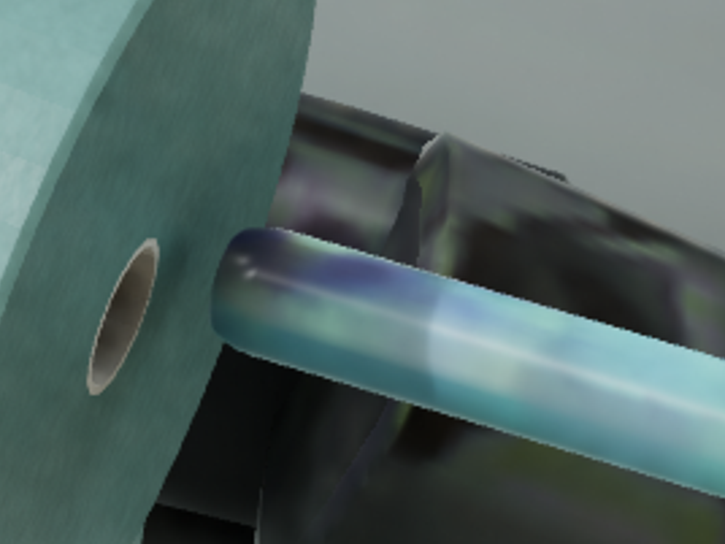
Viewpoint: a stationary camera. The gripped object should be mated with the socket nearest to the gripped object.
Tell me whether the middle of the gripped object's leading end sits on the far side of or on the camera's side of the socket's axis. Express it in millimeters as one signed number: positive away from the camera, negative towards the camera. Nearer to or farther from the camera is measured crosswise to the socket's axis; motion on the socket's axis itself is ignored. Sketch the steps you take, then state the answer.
Leading end at (226, 279), socket at (123, 316)
Gap along the axis ≈ 3.1 mm
Pushed straight in, it lands at (176, 260)
Its miss has a component of 28.7 px away from the camera
Scale that way ≈ 4.17 px/mm
Offset = 28.7 / 4.17 = 6.9 mm
Answer: 6.9

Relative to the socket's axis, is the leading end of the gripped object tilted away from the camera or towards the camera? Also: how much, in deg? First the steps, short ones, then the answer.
If it were straight, the gripped object would be seen about 77° from end-on
It's seen about 73° from end-on
Its back end leans 77 - 73 = 4° towards the camera, so its leading end points away from the camera
Answer: Away, 4 degrees

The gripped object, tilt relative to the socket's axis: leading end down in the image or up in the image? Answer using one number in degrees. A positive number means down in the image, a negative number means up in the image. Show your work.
Leading end at (226, 279)
20 mm back along its center line: (564, 381)
If it were straight, that would be at (561, 410)
The difference has a component of 28.8 px up in the image
At about 18.42 px/mm, that's 28.8 / 18.42 = 1.6 mm
Its back end leans asin(1.6 / 20) = 5° that way, so its leading end points down in the image
Answer: 5
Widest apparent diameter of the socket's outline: 152 px
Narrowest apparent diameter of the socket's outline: 34 px
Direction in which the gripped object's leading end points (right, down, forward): [-0.91, -0.27, 0.32]
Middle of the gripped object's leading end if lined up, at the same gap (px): (174, 337)
